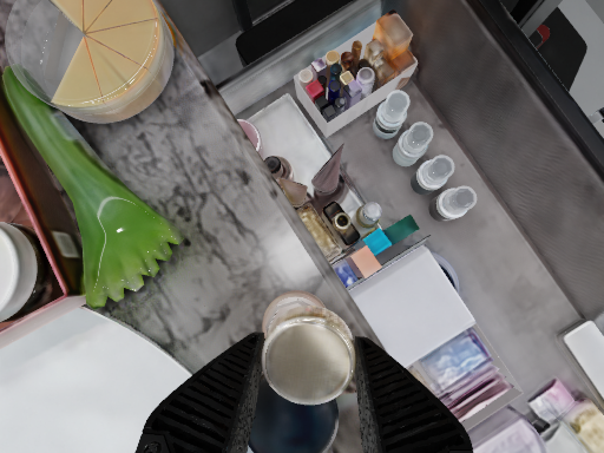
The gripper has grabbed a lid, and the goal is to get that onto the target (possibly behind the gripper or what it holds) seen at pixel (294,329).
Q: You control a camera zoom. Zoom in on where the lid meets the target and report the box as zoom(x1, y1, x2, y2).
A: zoom(250, 250, 400, 400)
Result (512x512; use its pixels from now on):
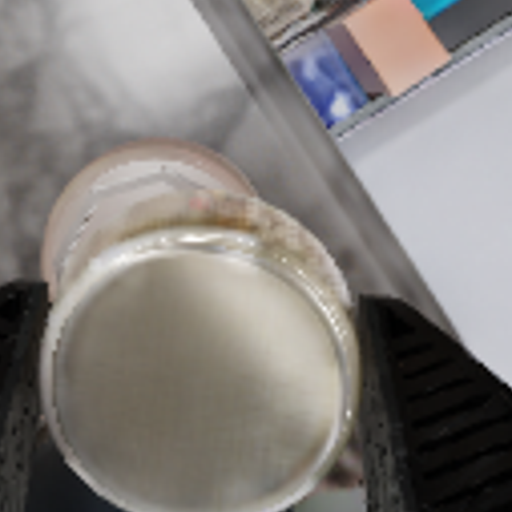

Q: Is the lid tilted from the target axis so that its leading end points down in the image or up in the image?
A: Up

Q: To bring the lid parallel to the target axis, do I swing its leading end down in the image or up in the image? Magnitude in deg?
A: 15.9 degrees down
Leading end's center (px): (202, 328)
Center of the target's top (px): (152, 272)
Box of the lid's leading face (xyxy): [52, 185, 353, 466]
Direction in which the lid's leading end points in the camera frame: [0.04, -0.17, 0.98]

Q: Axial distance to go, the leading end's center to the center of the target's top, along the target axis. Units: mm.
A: Unclear from nearly end-on: roughly 37 to 59 mm. A side view would help.
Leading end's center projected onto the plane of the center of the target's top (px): (207, 277)
